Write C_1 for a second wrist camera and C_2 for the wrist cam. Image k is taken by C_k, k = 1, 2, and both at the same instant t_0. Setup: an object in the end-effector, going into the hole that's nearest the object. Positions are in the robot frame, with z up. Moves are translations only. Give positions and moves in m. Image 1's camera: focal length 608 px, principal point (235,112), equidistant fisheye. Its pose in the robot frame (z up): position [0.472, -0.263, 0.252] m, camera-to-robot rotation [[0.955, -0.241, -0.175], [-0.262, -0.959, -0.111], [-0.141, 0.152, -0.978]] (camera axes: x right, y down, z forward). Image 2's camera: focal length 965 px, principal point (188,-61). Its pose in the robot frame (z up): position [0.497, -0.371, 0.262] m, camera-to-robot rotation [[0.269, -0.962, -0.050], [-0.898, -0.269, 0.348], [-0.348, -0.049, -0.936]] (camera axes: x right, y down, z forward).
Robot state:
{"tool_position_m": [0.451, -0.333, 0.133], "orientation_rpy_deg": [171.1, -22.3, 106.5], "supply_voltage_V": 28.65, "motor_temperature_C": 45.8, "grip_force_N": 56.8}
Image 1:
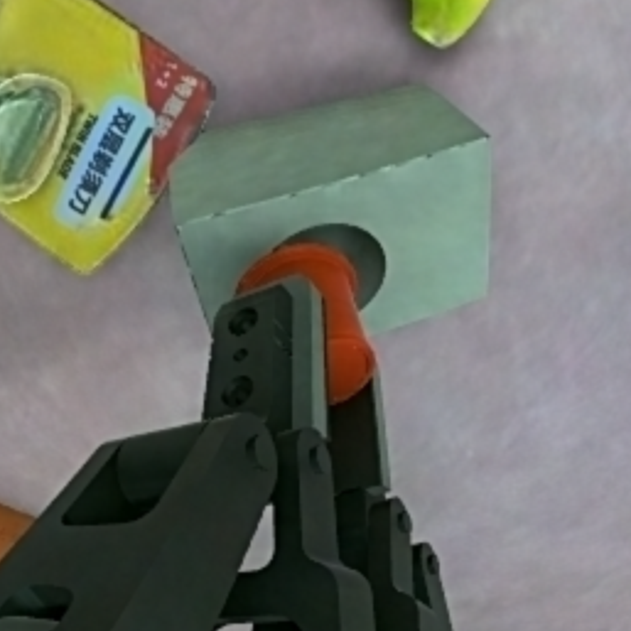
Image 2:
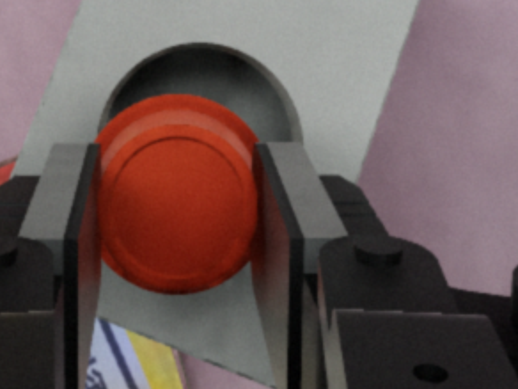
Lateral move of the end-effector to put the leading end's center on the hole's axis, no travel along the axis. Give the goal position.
[0.459, -0.334, 0.131]
